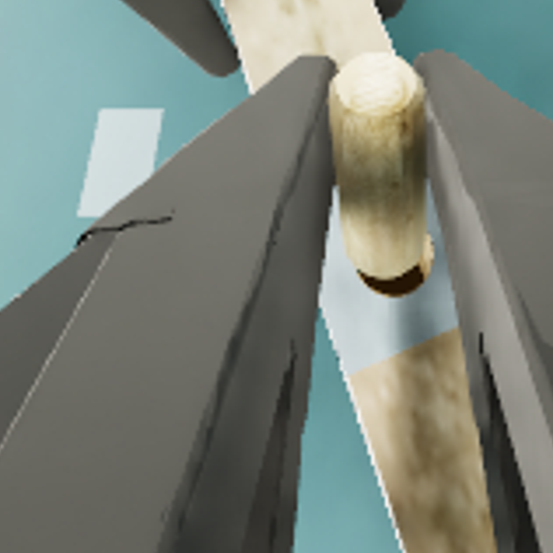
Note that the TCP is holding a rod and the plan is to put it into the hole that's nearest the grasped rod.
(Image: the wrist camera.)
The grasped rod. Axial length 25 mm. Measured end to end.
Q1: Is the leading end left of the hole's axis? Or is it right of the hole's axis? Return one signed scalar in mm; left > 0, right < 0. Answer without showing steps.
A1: +0.8

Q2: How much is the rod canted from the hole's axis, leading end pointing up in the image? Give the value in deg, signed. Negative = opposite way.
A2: -17

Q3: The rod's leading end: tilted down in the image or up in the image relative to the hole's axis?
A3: down

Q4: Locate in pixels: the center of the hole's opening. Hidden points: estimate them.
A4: (393, 253)

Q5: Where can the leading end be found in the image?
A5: (384, 246)

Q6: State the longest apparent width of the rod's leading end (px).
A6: 83

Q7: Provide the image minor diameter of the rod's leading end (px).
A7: 77

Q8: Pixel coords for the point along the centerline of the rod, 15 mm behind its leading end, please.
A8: (379, 154)

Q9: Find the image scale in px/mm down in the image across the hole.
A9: 10.6

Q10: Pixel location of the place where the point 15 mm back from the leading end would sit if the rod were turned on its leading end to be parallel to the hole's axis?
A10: (383, 204)

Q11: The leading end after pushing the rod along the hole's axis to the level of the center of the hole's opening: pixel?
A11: (385, 257)

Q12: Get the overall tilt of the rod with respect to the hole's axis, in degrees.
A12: 17
